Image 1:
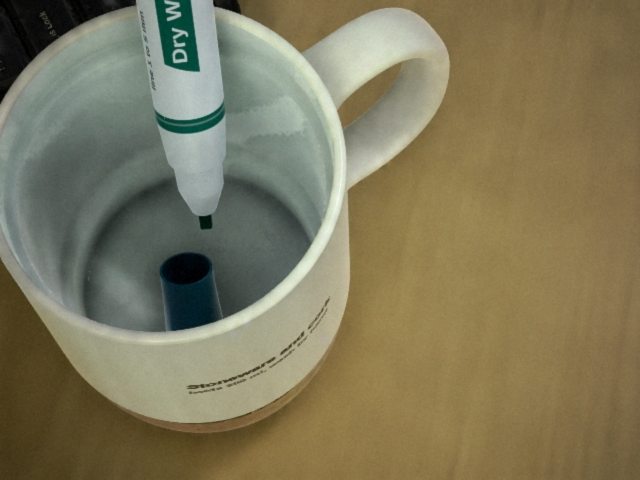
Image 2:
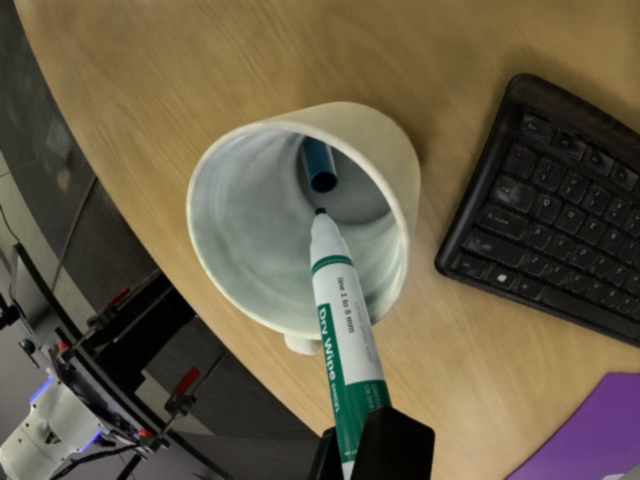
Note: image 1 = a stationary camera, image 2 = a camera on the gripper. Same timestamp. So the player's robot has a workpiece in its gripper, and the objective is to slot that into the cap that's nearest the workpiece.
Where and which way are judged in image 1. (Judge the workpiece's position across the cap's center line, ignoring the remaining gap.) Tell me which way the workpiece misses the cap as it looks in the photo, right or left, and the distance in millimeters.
Right, 7 millimeters
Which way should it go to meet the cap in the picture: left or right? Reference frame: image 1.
Left
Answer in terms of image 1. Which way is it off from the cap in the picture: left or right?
Right
